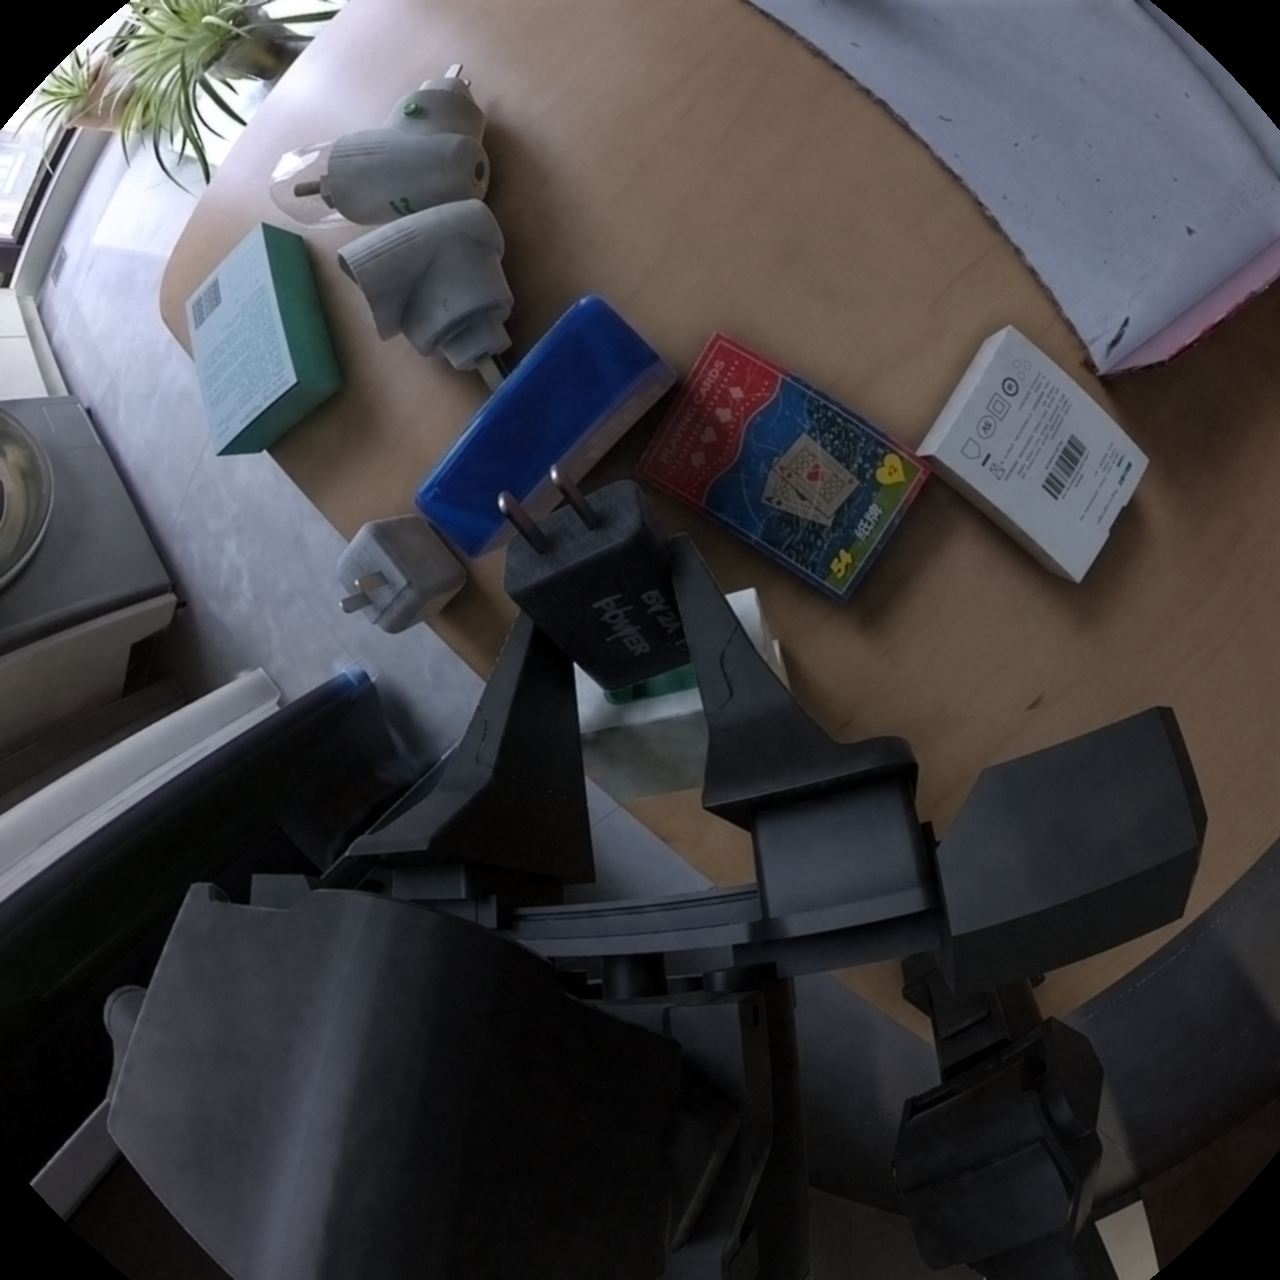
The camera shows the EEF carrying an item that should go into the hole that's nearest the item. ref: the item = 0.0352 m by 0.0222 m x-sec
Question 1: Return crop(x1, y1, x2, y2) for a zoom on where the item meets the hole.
crop(450, 340, 840, 730)
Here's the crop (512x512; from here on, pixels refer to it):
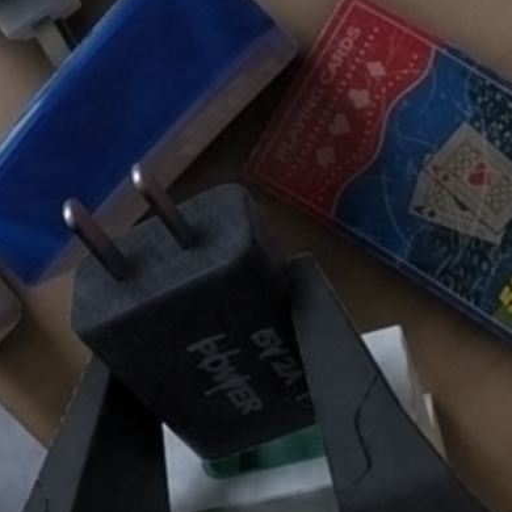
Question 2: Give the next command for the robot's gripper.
Tilt the item's tail end 7 degrees right and 6 degrees away from the camera, pivoting on its leading end. Twist it 5 degrees clockwise, as seen from its tail end. Shift the item 2 mm right. Then guide it straight in.
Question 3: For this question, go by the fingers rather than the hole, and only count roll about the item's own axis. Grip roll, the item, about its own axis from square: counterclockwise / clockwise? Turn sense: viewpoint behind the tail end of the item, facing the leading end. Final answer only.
Counterclockwise
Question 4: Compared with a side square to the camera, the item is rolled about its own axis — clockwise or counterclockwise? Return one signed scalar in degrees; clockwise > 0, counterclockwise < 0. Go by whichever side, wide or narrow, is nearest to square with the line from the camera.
+23
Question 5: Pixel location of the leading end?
(269, 400)
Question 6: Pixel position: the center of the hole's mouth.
(288, 418)
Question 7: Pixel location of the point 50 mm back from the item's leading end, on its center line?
(139, 235)
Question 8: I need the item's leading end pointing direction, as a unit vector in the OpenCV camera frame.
[0.44, 0.54, 0.72]
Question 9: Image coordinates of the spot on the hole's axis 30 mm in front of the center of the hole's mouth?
(234, 315)
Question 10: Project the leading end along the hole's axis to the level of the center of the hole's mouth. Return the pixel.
(281, 423)
